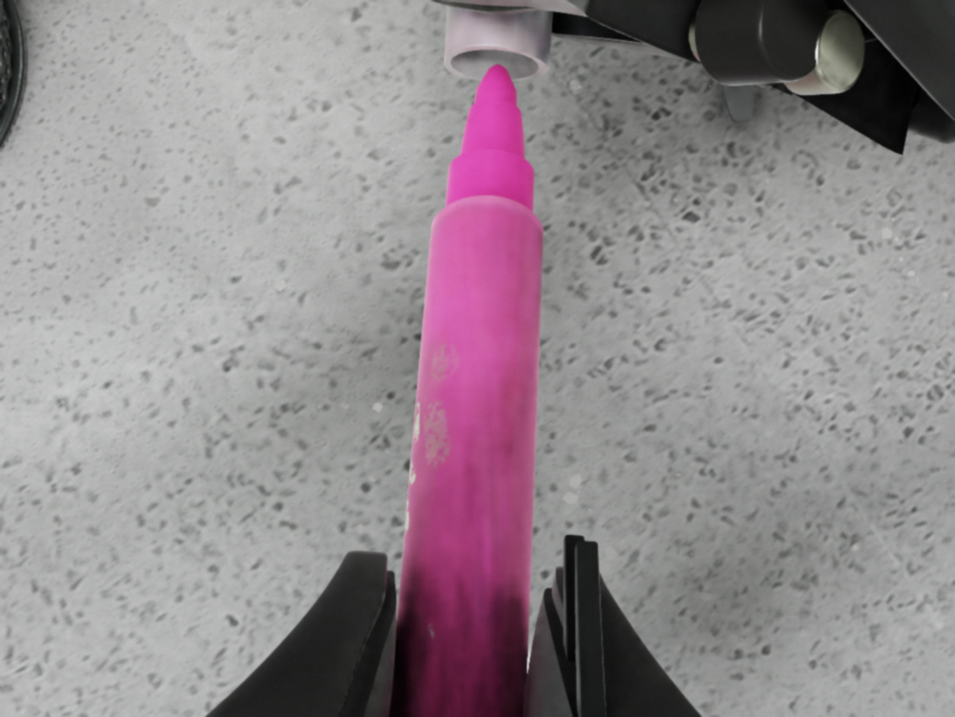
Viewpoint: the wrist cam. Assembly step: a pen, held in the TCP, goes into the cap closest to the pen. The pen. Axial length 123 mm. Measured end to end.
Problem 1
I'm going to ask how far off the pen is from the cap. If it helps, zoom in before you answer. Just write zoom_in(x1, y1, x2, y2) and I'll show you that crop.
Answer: zoom_in(350, 10, 640, 300)
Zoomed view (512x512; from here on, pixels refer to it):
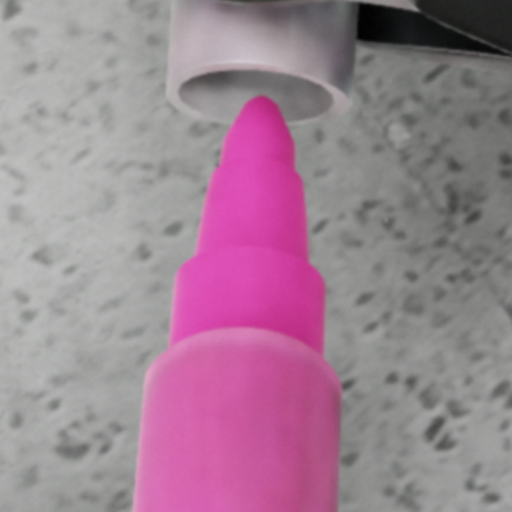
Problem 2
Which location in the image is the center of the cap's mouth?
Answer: (255,97)
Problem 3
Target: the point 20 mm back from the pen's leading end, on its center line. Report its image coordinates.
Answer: (248,319)
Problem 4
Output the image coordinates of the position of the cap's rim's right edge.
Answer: (334,102)
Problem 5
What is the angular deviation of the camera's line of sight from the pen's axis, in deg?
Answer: 54
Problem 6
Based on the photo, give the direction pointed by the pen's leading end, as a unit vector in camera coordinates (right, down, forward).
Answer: [0.06, -0.93, 0.37]
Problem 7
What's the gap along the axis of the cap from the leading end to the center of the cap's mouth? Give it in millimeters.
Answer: 0 mm
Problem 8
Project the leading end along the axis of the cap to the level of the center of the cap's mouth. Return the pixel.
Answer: (262,93)
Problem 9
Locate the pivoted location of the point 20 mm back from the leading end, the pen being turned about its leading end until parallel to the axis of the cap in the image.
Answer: (246,347)
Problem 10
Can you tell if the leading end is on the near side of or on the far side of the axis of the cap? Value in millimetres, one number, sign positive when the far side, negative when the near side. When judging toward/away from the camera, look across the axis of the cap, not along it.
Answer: -1
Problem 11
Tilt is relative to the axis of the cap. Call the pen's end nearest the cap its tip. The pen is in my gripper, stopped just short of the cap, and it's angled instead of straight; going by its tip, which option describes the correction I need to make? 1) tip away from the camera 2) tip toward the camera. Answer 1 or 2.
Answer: 2
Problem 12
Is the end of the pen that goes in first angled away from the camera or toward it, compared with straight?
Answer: away
